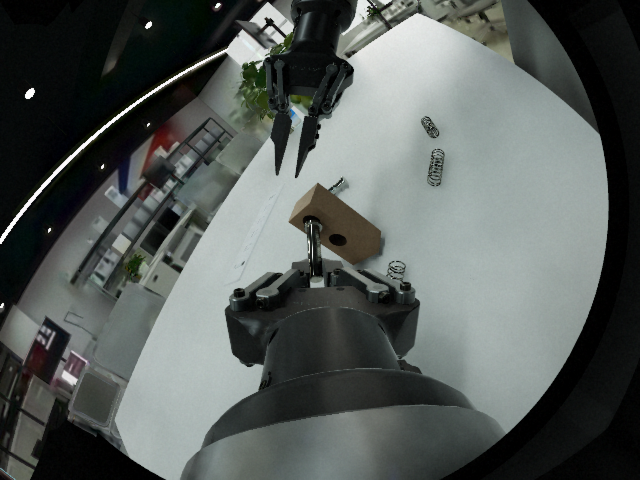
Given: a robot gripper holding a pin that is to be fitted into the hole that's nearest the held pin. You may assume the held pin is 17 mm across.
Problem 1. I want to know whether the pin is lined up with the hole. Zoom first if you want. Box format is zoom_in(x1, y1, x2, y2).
zoom_in(260, 190, 360, 290)
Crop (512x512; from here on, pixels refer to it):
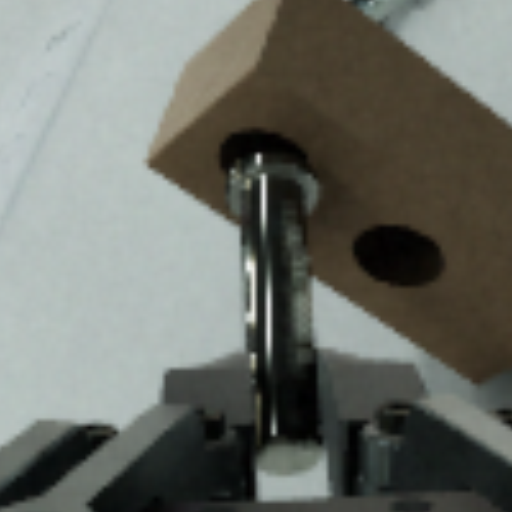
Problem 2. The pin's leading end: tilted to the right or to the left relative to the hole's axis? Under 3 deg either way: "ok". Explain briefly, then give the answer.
Leading end at [271, 181]
50 mm back along its center line: [283, 416]
If it were straight, that would be at [197, 406]
The difference has a component of 85.1 px to the right
At about 6.24 px/mm, that's 85.1 / 6.24 = 13.6 mm
Its back end leans asin(13.6 / 50) = 16° that way, so its leading end points to the left
Final answer: left
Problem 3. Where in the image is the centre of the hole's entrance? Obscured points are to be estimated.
[265, 164]
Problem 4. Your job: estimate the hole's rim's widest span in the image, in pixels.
98 px
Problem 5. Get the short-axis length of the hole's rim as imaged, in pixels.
64 px
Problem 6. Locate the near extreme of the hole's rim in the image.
[275, 133]
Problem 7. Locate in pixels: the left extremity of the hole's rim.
[218, 149]
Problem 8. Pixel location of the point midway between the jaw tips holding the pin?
[281, 364]
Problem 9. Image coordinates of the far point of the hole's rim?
[255, 194]
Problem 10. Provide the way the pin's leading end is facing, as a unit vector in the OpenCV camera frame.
[-0.06, -0.78, 0.62]
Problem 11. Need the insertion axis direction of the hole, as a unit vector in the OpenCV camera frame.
[0.22, -0.75, 0.62]
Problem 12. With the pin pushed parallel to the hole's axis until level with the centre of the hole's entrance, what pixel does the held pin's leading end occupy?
[277, 165]
